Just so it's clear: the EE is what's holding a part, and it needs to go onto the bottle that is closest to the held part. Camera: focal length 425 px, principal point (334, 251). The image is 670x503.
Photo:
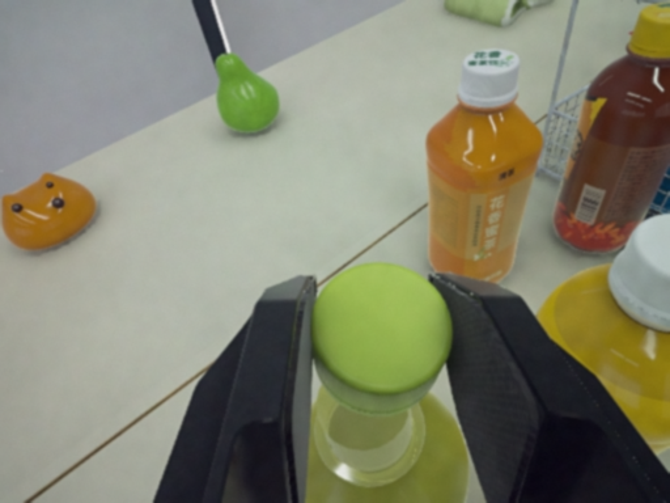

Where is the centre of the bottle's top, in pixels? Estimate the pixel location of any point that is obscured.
(362, 400)
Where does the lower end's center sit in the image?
(375, 352)
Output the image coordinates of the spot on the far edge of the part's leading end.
(363, 297)
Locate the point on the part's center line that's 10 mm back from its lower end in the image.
(378, 335)
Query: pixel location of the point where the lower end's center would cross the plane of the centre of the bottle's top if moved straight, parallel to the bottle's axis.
(380, 382)
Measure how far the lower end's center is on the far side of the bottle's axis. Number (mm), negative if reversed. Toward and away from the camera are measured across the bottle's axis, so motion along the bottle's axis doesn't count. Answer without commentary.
4
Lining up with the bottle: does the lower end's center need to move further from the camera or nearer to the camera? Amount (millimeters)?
Nearer, 4 mm
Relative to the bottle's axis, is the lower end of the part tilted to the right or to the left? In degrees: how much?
Left, 7°
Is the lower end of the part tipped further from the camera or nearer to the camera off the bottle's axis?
Further
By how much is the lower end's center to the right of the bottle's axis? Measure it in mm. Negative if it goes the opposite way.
6
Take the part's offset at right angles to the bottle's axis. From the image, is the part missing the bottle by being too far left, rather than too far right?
No
